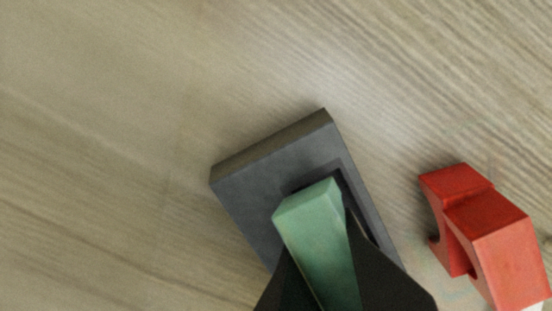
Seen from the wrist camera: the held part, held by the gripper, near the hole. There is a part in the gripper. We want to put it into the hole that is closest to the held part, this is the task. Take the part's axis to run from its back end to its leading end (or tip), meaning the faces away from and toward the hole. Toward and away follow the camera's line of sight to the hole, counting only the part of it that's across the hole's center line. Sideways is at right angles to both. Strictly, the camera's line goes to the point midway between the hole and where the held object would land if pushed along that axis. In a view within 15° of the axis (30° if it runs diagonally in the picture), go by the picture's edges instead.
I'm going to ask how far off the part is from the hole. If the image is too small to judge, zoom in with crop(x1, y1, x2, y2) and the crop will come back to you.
crop(230, 110, 420, 300)
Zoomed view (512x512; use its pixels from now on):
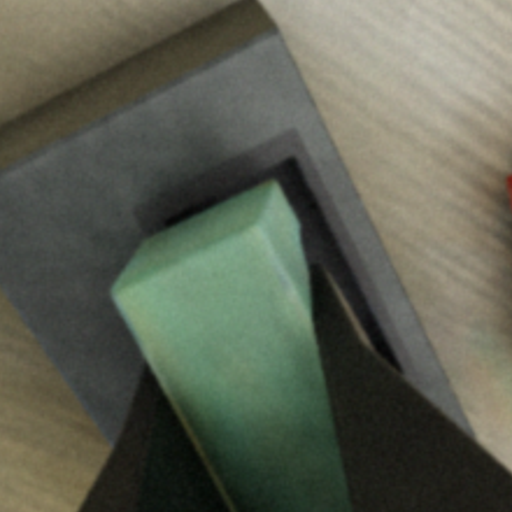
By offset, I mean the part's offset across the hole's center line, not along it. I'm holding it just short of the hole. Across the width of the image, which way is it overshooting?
To the left.
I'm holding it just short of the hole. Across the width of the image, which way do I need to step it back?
To the right.
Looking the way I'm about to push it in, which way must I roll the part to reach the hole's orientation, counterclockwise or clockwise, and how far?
Clockwise, 3°.
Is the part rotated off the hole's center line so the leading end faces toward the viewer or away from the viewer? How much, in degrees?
18° away
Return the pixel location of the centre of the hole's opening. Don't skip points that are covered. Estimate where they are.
(286, 304)
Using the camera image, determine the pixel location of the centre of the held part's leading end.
(280, 342)
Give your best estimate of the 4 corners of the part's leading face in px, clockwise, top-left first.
(143, 239), (275, 176), (422, 448), (286, 497)
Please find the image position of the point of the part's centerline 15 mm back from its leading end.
(272, 375)
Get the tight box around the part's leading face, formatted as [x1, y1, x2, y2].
[143, 176, 422, 497]
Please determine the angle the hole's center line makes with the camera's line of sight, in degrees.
36
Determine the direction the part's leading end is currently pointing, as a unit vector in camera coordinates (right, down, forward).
[0.25, -0.20, 0.95]
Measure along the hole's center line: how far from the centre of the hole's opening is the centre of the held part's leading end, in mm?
13 mm
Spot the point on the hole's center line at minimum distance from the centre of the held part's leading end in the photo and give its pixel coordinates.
(301, 340)
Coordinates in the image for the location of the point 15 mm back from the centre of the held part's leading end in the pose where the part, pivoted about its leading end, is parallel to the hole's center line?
(299, 391)
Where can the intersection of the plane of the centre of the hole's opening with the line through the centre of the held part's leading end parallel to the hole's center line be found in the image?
(266, 305)
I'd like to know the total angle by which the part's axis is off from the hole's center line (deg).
23
